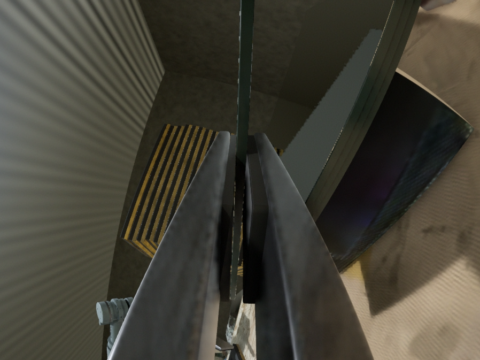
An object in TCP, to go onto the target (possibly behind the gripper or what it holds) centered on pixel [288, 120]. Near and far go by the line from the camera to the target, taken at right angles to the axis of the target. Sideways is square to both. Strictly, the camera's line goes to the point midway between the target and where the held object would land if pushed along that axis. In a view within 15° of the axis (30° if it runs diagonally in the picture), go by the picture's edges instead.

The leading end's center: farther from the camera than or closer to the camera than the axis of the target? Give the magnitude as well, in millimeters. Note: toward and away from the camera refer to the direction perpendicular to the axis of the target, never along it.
Can't tell exactly from this view: somewhere between 13.0 mm closer and 1.0 mm farther. I'd look again from closer, or from another side.
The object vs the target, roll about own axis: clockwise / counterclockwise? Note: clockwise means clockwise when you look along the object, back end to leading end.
Clockwise
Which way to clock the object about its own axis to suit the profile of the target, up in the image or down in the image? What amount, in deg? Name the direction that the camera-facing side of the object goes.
Up, 4°
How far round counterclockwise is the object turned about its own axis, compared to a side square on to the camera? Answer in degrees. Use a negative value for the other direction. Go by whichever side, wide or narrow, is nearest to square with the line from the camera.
-22
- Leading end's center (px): [242, 106]
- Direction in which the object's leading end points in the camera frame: [1.00, 0.04, -0.04]
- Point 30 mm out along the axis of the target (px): [241, 106]
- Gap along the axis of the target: 29.6 mm
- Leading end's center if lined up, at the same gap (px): [242, 106]
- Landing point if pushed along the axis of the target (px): [290, 120]
